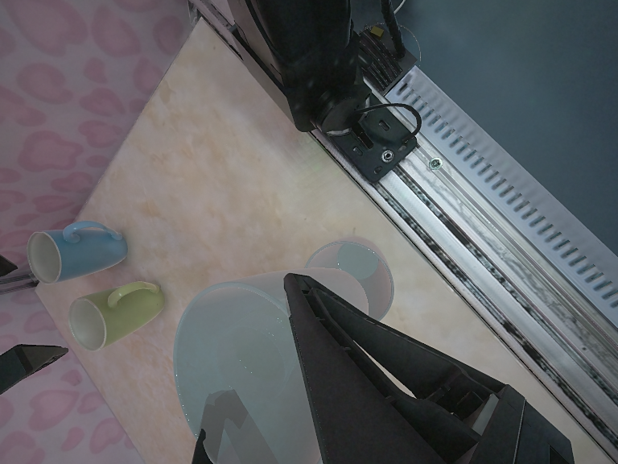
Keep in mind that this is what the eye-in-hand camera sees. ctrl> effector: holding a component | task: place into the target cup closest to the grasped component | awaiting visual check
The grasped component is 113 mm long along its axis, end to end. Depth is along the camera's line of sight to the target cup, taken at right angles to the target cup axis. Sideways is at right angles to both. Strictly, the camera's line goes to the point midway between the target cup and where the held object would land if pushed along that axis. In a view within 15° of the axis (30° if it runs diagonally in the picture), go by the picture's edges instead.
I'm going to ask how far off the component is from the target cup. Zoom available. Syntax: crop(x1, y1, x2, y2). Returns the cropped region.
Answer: crop(150, 114, 500, 464)
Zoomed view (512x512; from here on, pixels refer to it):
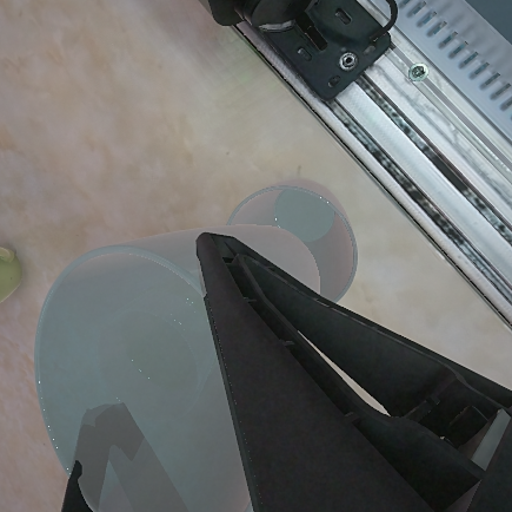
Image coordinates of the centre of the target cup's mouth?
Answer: [286, 252]
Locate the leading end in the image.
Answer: [269, 275]
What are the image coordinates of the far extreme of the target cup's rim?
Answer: [261, 305]
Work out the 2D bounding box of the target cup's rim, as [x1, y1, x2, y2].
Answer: [225, 190, 353, 314]
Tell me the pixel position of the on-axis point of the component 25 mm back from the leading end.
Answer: [252, 289]
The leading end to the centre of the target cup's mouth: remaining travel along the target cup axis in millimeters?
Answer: 10.9 mm
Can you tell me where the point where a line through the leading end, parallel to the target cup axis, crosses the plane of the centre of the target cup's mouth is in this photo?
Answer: [272, 268]
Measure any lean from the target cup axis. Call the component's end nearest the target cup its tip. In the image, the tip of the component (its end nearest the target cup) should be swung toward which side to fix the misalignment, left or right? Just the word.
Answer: left
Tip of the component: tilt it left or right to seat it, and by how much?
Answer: Left by 10°
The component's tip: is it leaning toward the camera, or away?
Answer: away
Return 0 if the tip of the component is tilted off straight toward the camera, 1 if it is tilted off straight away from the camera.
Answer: 1
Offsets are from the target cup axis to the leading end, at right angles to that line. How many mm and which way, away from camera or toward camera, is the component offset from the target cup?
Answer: 12.8 mm away from the camera.
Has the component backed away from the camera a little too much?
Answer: Yes
